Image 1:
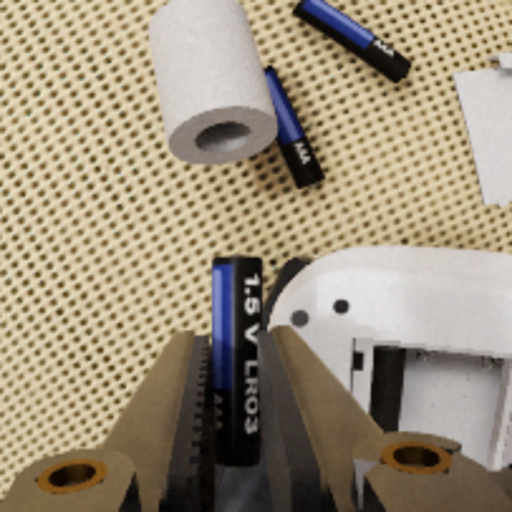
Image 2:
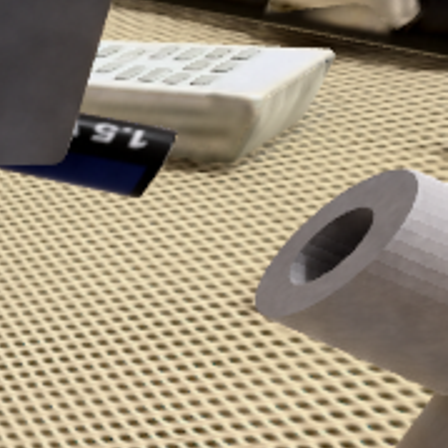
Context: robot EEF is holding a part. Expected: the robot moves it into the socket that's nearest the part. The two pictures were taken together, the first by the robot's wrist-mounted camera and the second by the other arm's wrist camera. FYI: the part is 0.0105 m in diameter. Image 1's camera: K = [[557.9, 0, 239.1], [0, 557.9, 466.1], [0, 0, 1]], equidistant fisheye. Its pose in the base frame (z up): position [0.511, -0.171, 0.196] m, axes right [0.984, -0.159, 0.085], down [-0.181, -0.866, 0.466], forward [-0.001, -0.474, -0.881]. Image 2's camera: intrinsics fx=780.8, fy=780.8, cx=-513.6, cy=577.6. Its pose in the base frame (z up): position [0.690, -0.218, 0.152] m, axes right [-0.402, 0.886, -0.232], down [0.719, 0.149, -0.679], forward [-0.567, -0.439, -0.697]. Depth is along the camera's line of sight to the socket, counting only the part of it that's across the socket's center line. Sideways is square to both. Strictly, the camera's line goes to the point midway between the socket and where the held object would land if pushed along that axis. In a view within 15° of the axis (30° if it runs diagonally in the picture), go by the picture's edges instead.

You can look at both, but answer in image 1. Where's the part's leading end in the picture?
[237, 256]
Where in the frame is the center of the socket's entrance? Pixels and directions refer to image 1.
[223, 137]
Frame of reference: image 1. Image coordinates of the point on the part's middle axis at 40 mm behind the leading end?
[237, 447]
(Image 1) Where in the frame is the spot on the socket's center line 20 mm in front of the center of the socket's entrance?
[239, 214]
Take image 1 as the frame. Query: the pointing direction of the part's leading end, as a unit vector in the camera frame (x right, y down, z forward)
[0.00, -0.97, -0.26]
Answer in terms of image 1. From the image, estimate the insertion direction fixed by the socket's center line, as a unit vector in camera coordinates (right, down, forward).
[-0.18, -0.98, -0.02]
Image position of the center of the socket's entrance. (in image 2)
[329, 246]
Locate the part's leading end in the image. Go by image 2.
[160, 166]
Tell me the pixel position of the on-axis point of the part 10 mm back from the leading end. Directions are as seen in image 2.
[94, 153]
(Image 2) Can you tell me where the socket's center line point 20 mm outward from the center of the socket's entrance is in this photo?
[213, 197]
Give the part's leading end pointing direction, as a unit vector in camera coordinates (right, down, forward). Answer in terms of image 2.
[0.83, 0.42, -0.37]
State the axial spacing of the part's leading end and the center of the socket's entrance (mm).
29.5 mm
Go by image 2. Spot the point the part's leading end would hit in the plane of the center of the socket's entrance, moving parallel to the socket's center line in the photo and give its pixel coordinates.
[329, 237]
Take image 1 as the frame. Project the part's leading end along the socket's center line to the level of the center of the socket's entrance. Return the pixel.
[213, 138]
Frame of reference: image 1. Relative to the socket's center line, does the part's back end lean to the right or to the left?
Left
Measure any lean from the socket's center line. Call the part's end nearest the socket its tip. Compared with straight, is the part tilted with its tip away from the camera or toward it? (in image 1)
It's tilted with its tip toward the camera.
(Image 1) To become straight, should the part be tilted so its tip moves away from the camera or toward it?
It should be tilted so its tip moves away from the camera.
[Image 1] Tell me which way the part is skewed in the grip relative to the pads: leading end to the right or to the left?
Right
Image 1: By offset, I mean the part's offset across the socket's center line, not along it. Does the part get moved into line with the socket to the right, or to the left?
right
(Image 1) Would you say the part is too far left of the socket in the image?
Yes
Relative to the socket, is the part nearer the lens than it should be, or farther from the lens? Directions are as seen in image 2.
Farther
